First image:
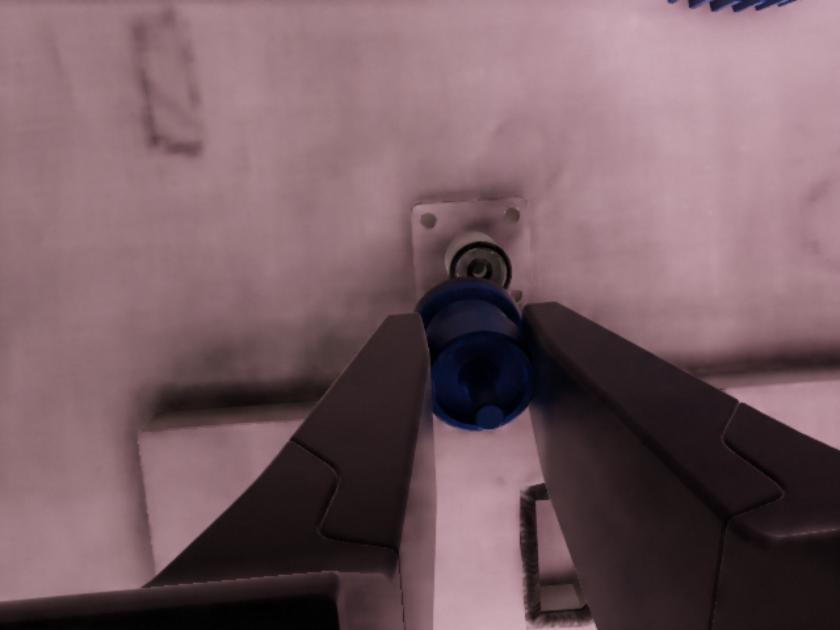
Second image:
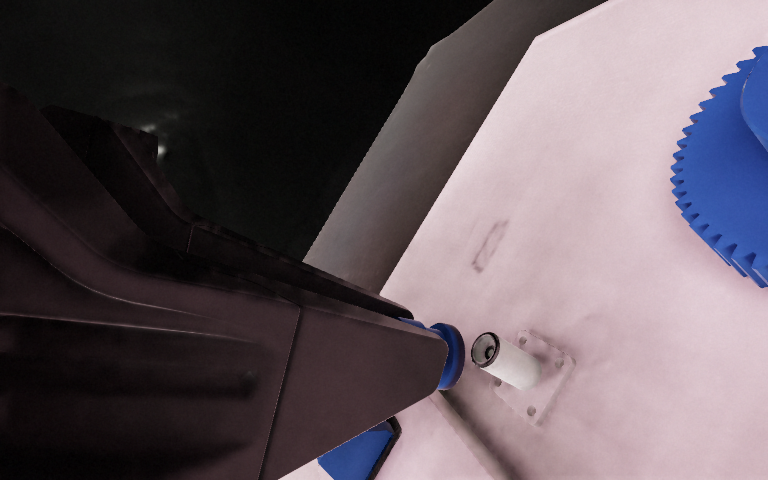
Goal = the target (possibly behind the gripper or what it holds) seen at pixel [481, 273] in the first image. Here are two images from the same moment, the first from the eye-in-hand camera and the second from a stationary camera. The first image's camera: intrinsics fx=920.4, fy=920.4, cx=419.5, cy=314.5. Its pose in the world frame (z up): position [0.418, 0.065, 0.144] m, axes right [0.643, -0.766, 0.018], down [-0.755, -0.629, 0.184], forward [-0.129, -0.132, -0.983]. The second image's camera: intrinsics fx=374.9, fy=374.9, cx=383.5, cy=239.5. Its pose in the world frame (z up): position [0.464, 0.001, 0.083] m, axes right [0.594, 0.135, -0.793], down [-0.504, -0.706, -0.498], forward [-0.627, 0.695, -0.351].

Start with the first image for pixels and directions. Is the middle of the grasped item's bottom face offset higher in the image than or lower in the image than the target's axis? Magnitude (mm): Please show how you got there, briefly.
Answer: Leading end at (465, 326), target at (481, 273)
Gap along the axis ≈ 5.3 mm
Pushed straight on, it lands at (462, 318)
Its miss has a component of 45.2 px down in the image
Scale that way ≈ 7.39 px/mm
Offset = 45.2 / 7.39 = 6.1 mm
Final answer: Lower, 6.1 mm
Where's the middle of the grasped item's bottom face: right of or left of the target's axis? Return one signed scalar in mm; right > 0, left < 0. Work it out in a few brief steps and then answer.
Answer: Leading end at (465, 326), target at (481, 273)
Gap along the axis ≈ 5.3 mm
Pushed straight on, it lands at (462, 318)
Its miss has a component of 18.0 px left
Scale that way ≈ 7.48 px/mm
Offset = 18.0 / 7.48 = 2.4 mm
Final answer: -2.4
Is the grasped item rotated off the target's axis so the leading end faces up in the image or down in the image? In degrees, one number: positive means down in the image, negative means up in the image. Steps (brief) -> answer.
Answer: Leading end at (465, 326)
20 mm back along its center line: (486, 407)
If it were straight, that would be at (477, 362)
The difference has a component of 46.2 px down in the image
At about 8.98 px/mm, that's 46.2 / 8.98 = 5.1 mm
Its rear end leans asin(5.1 / 20) = 15° that way, so its leading end points up in the image
Final answer: -15
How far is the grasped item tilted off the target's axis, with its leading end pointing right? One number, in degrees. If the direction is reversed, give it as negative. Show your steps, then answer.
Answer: Leading end at (465, 326)
20 mm back along its center line: (486, 407)
If it were straight, that would be at (477, 362)
The difference has a component of 10.5 px right
At about 9.25 px/mm, that's 10.5 / 9.25 = 1.1 mm
Its rear end leans asin(1.1 / 20) = 3° that way, so its leading end points left
Final answer: -3
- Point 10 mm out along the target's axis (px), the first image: (487, 284)
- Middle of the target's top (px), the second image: (483, 348)
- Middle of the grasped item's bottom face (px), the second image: (447, 356)
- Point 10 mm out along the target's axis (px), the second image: (451, 330)
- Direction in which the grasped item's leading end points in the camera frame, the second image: [0.89, 0.25, 0.38]
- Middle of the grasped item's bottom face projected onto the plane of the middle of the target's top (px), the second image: (463, 365)
